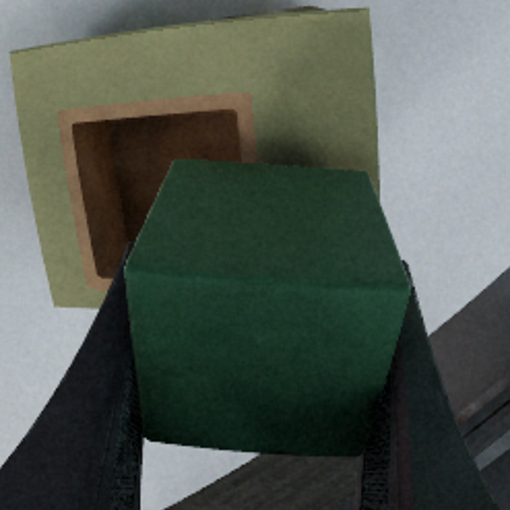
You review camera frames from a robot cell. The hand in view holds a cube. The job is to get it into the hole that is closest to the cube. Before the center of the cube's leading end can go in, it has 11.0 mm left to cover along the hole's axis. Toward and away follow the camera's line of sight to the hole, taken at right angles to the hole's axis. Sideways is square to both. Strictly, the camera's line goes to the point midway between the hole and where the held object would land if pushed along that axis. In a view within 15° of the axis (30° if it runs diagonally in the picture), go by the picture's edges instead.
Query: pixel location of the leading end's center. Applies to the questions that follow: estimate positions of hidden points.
(265, 247)

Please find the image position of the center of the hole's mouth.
(160, 200)

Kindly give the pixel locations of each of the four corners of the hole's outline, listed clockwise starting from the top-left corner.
(71, 123), (237, 108), (253, 277), (96, 278)

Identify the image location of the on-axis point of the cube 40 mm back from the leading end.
(258, 348)

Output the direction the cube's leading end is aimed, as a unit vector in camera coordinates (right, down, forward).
[0.09, -0.39, 0.91]

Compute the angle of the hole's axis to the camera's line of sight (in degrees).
24 degrees

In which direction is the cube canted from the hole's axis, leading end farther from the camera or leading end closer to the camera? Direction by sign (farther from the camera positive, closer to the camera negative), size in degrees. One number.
-7

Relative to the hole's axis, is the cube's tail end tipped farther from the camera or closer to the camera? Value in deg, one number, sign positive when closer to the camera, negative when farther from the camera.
-7

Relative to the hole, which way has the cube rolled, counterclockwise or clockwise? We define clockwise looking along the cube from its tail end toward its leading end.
Clockwise

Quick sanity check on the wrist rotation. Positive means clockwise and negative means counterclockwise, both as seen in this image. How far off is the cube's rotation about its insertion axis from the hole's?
9°

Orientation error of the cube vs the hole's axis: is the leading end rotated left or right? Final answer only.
Left

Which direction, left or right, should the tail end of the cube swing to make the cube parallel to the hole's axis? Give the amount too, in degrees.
Left, 8 degrees
